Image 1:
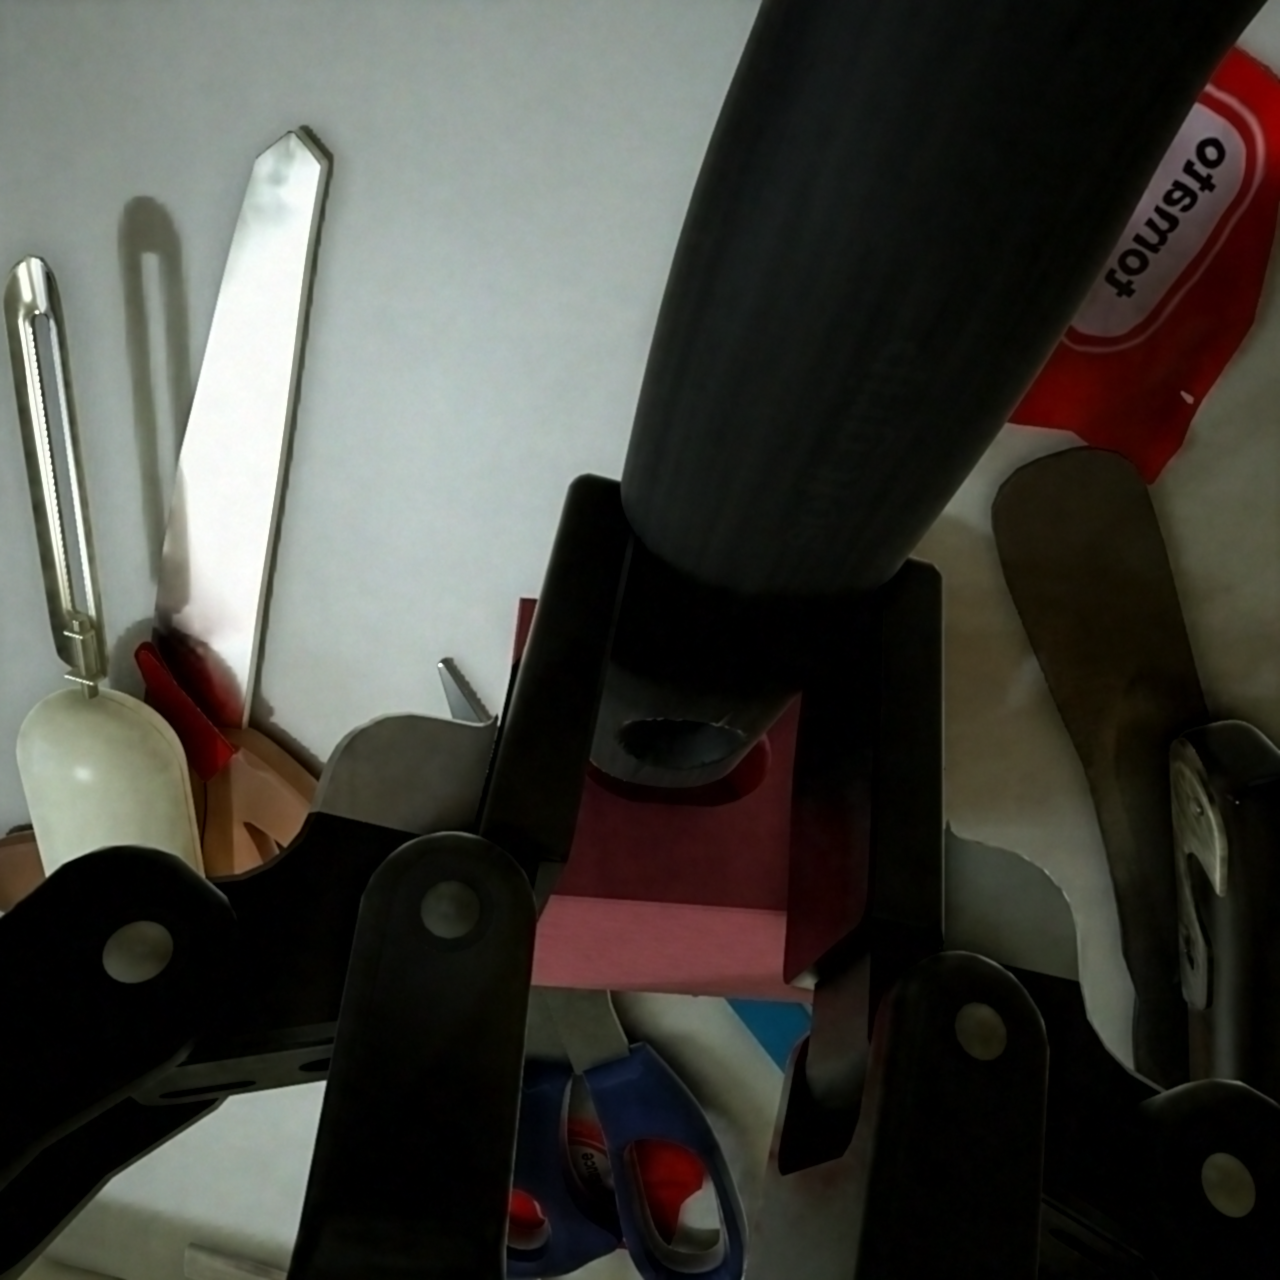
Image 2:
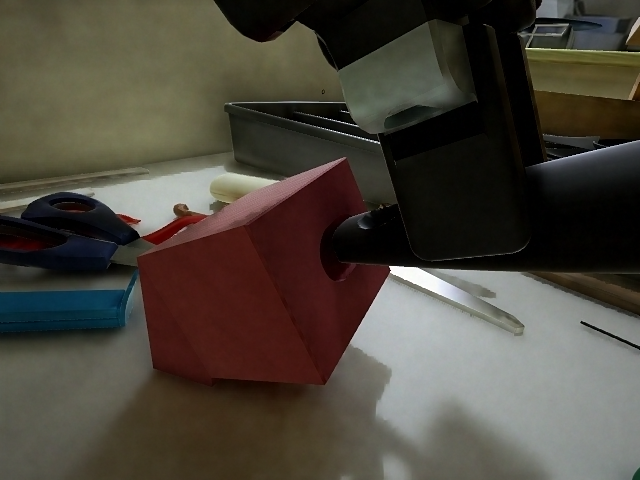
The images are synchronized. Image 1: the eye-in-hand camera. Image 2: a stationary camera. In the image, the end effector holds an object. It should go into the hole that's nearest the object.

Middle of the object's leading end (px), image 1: [656, 753]
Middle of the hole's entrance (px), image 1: [674, 748]
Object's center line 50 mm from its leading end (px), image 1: [767, 505]
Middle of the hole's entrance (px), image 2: [343, 246]
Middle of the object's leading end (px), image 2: [346, 238]
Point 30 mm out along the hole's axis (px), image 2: [448, 224]
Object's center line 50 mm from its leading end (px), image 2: [548, 214]
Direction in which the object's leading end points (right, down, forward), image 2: [-0.77, 0.09, 0.64]
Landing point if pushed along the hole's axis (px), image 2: [345, 238]
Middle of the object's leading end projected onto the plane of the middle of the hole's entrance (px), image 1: [655, 755]
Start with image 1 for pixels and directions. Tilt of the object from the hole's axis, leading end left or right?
Left
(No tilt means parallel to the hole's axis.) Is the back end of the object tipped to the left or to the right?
right
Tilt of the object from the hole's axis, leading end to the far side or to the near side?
Near side
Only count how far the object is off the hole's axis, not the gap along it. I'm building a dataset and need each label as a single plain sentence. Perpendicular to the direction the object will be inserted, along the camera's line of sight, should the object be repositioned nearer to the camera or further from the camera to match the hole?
It should be repositioned further from the camera.
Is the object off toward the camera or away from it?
toward
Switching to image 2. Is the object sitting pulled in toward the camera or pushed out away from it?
Pushed out away from the camera, 1.8 mm.
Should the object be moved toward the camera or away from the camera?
toward the camera
